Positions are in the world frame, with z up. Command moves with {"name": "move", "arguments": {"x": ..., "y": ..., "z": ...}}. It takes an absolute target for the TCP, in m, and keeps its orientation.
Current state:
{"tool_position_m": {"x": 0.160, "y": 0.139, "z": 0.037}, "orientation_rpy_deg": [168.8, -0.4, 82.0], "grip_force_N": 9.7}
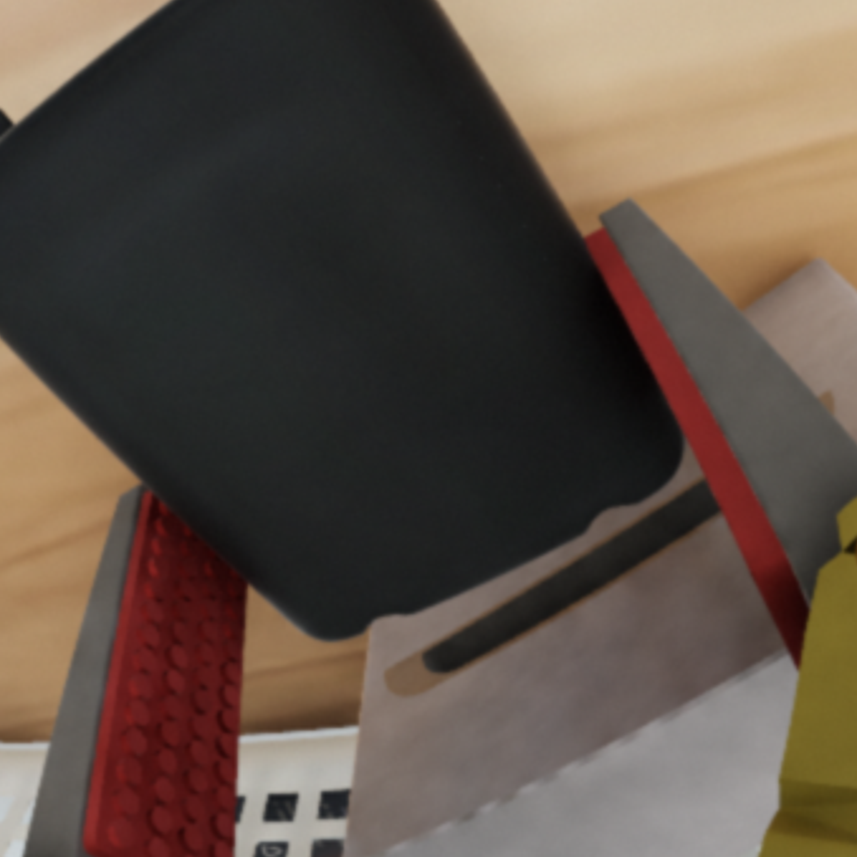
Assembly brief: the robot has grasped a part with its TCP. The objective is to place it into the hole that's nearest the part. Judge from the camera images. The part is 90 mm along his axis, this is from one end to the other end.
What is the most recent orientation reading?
[168.8, -0.4, 82.0]
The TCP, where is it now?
{"x": 0.160, "y": 0.139, "z": 0.037}
